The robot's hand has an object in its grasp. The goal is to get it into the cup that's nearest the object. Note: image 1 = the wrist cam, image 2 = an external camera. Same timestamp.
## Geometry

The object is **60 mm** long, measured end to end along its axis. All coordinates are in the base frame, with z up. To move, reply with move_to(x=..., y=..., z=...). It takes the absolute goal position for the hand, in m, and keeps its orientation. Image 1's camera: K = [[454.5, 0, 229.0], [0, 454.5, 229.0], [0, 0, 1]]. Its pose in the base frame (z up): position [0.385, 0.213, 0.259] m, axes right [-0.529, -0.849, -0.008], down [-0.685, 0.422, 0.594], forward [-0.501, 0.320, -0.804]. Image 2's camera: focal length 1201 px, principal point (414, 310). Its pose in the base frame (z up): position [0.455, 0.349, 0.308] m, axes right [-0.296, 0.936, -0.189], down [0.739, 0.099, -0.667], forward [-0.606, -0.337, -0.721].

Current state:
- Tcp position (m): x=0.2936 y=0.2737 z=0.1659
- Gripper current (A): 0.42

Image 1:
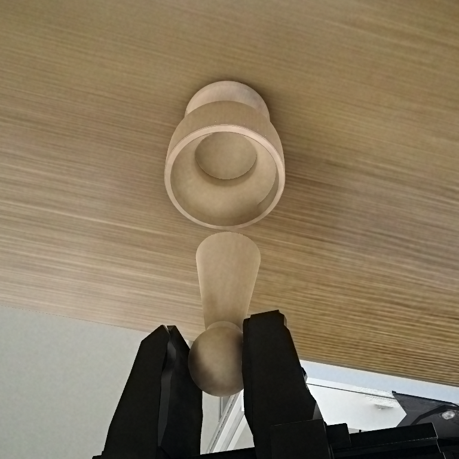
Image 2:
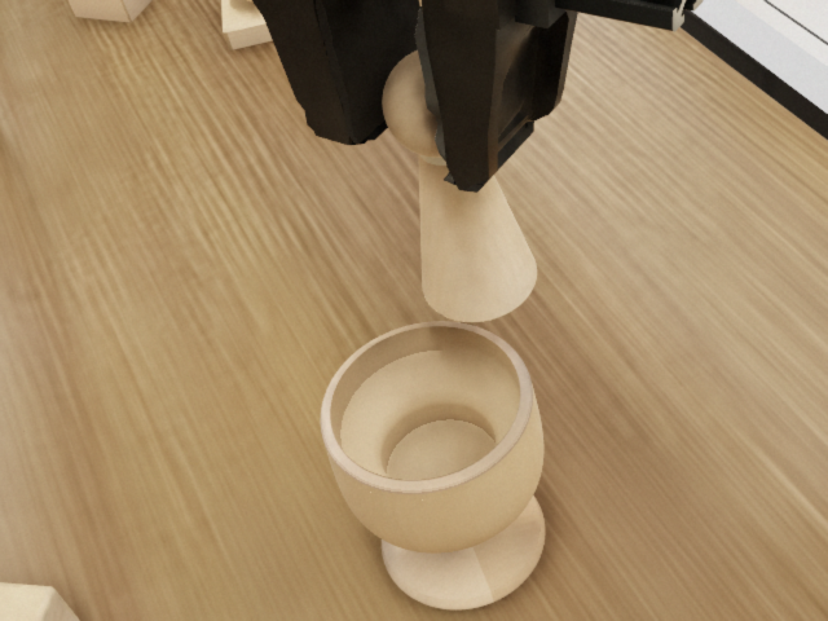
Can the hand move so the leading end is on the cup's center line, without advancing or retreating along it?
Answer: move_to(x=0.3132, y=0.2633, z=0.1659)

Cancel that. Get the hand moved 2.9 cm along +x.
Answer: move_to(x=0.3226, y=0.2737, z=0.1659)
